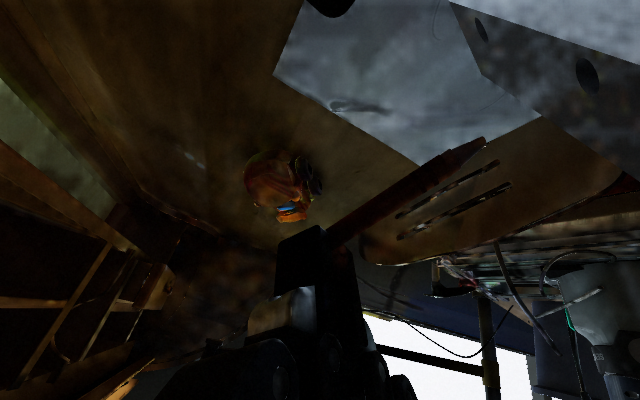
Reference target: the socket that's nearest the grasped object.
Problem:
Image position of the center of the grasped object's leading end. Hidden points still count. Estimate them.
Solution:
(484, 140)

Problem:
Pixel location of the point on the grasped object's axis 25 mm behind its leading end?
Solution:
(419, 182)

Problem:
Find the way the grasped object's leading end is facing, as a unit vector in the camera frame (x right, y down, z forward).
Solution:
[0.79, -0.56, -0.26]

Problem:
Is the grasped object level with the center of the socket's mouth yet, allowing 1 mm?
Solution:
No

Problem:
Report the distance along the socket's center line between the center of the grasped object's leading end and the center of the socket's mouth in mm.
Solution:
28.6 mm

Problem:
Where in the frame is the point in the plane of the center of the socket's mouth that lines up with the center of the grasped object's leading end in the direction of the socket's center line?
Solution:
(587, 76)

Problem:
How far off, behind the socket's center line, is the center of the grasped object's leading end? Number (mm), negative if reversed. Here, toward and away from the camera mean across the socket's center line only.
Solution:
-0.4

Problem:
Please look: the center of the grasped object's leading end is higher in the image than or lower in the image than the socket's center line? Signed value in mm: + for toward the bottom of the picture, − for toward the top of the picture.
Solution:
-0.1

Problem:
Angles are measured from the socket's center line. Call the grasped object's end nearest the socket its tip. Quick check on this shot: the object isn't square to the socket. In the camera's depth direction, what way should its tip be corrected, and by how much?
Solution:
Toward the camera, 13°

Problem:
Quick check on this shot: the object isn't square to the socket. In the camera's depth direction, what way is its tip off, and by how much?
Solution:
Away from the camera, 13°
